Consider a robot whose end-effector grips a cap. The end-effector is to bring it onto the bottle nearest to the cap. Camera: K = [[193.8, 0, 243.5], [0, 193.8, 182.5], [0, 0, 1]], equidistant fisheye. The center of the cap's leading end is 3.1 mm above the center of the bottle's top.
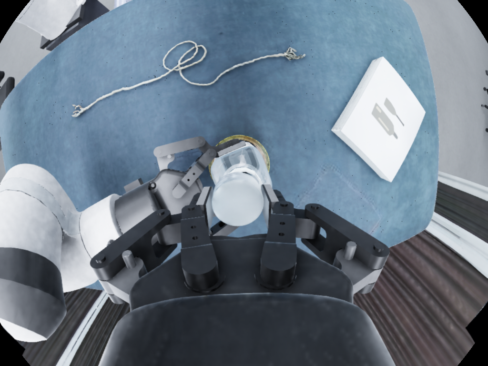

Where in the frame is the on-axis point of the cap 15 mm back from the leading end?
(237, 202)

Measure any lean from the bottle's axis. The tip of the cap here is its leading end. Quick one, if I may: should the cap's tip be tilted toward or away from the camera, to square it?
Away

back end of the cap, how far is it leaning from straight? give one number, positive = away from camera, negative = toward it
+5°

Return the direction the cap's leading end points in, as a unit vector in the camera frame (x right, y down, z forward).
[-0.04, -0.33, 0.94]

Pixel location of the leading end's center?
(237, 195)

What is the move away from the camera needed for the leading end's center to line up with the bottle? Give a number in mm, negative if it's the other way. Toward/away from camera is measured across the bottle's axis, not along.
-3

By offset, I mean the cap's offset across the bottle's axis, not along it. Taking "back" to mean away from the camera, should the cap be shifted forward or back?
forward

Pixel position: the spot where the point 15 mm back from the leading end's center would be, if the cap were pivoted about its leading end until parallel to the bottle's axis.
(237, 201)

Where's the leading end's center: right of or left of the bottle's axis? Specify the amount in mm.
Left, 5 mm

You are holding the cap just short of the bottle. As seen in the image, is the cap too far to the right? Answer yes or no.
No

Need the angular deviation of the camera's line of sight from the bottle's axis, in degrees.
17°

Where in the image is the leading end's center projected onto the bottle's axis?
(242, 191)

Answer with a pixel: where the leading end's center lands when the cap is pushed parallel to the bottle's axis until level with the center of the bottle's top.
(237, 194)

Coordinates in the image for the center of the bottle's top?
(242, 190)

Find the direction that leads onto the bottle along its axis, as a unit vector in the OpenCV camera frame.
[-0.03, -0.25, 0.97]

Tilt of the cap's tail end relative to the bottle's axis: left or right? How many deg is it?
0°

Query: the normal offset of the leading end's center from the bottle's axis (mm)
6 mm

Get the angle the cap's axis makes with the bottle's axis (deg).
5°
